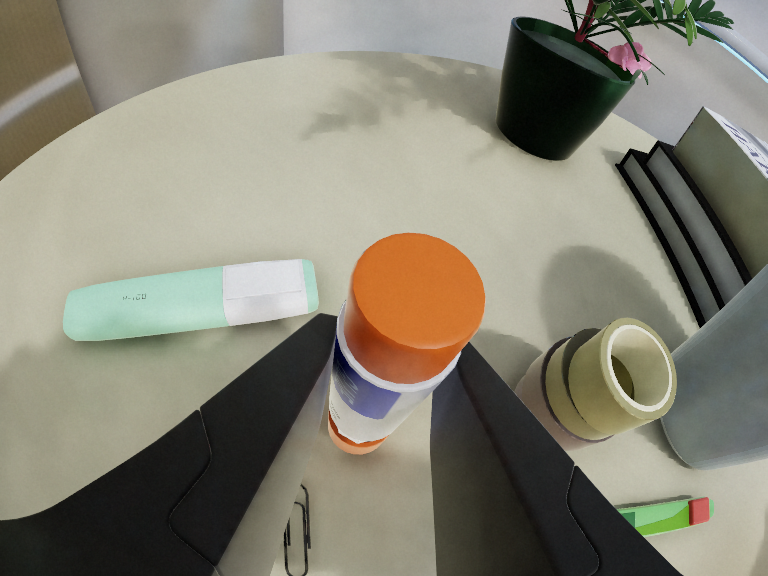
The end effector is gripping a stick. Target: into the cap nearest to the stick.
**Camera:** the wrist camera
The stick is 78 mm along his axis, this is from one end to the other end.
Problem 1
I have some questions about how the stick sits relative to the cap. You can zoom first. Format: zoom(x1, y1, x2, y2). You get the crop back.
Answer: zoom(260, 340, 420, 500)
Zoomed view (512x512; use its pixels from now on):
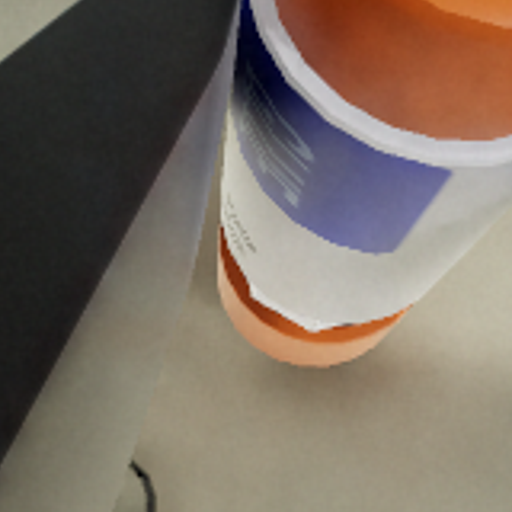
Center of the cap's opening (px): (326, 239)
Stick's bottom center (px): (322, 247)
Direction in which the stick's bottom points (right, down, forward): [-0.15, 0.52, 0.84]
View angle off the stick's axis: 14°
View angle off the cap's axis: 14°
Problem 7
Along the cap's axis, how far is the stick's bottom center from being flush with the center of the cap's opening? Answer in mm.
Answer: Unclear from nearly end-on: about 0 to 14 mm. A side view would settle it.
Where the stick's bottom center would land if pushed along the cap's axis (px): (320, 252)
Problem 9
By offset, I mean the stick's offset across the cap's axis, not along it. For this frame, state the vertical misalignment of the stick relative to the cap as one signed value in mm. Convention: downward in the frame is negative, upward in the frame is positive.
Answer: -1.4 mm
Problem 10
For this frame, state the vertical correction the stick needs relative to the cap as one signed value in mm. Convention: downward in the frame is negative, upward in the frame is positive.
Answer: +1.4 mm
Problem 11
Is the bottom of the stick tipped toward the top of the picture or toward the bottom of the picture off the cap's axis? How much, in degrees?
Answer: 0°
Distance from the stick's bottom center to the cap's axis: 1.6 mm
